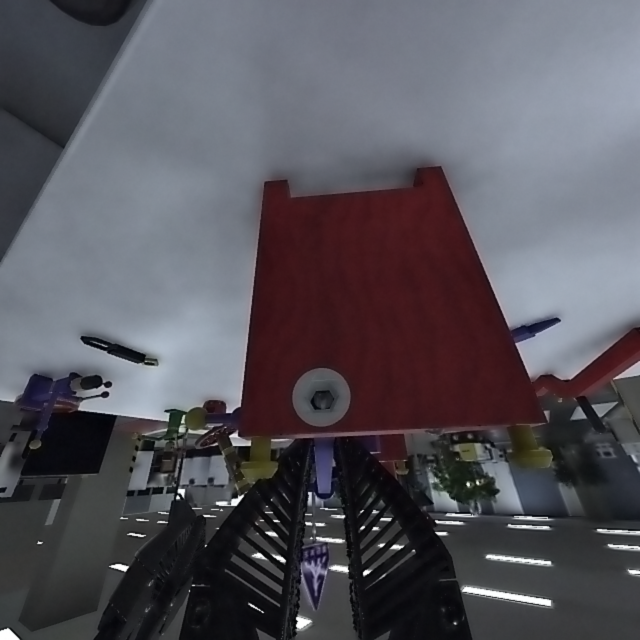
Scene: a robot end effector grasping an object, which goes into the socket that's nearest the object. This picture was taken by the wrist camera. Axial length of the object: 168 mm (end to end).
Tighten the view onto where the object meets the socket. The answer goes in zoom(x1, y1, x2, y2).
zoom(270, 340, 370, 440)
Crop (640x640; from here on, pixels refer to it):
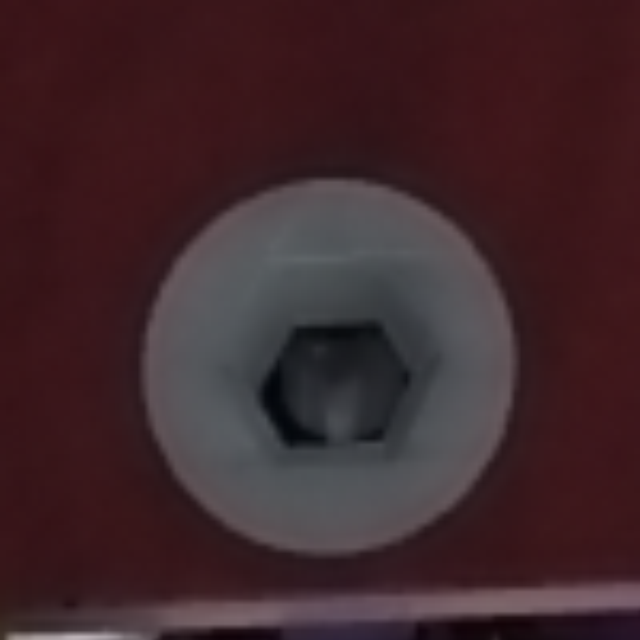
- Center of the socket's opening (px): [339, 401]
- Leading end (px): [341, 305]
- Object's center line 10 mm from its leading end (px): [342, 399]
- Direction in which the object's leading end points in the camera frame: [-0.01, -0.66, -0.75]
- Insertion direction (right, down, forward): [-0.07, -0.50, -0.87]
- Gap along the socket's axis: 1 mm
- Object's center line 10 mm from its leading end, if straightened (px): [353, 361]
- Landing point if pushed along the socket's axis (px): [340, 296]

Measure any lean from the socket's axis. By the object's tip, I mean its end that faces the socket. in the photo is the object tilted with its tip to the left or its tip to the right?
right

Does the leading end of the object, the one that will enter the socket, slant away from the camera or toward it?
away

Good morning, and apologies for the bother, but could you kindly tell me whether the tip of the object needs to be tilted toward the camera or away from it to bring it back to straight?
Toward

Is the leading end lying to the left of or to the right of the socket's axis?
Right

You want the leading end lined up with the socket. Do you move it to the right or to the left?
Left

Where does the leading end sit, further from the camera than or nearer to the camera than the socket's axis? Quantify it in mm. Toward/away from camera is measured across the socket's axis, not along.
Further, 5 mm

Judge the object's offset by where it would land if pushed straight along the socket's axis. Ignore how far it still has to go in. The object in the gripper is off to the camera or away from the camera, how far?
Away from the camera, 5 mm.
